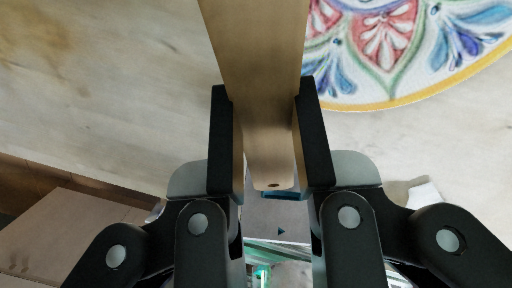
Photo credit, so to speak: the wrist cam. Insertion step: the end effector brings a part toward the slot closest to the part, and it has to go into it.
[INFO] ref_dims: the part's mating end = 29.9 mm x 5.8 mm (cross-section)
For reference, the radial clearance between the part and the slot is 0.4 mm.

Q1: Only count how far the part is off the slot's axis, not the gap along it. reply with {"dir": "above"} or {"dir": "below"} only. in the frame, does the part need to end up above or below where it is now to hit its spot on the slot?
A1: {"dir": "below"}
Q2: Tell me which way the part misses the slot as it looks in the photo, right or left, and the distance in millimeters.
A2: Left, 7 millimeters
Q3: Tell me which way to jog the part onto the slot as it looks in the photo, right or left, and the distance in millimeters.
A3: Right, 7 millimeters
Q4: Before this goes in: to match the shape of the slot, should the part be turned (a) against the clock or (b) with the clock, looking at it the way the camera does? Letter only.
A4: b
